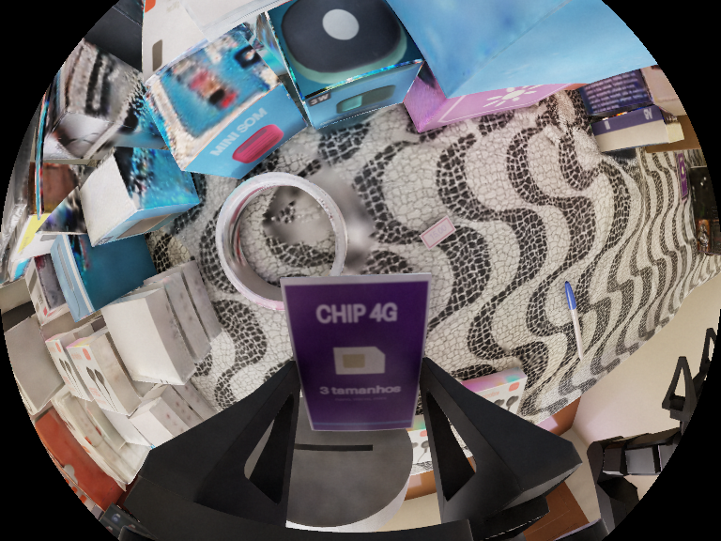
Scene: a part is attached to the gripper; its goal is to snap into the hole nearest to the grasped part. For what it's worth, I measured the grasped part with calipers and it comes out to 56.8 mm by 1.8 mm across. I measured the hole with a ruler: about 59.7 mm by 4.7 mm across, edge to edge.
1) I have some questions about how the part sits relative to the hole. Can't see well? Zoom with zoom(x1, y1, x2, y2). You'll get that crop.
zoom(210, 241, 510, 541)
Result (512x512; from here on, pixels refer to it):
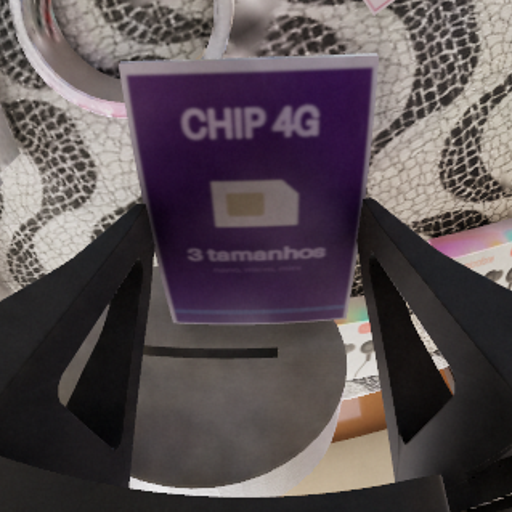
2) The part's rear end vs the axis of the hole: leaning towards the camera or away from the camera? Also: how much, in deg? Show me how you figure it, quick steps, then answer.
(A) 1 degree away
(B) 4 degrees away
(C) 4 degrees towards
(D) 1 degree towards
If it were straight, the part would be seen about 39° from end-on
It's seen about 35° from end-on
Its rear end leans 39 - 35 = 4° towards the camera, so its leading end points away from the camera
So: C
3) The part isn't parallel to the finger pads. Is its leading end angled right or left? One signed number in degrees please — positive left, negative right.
0
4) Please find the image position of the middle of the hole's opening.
(193, 353)
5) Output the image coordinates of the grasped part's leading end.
(259, 322)
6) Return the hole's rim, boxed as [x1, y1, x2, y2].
[112, 342, 278, 357]
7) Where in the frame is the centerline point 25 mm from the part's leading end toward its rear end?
(257, 274)
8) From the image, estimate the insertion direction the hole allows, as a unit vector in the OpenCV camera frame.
[0.04, 0.97, 0.25]
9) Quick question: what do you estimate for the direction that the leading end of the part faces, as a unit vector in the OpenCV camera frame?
[0.03, 0.95, 0.31]
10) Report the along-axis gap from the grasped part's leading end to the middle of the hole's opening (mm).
17.9
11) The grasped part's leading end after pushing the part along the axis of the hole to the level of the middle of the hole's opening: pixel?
(261, 351)
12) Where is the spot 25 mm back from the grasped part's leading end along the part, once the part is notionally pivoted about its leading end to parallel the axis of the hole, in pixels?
(256, 270)
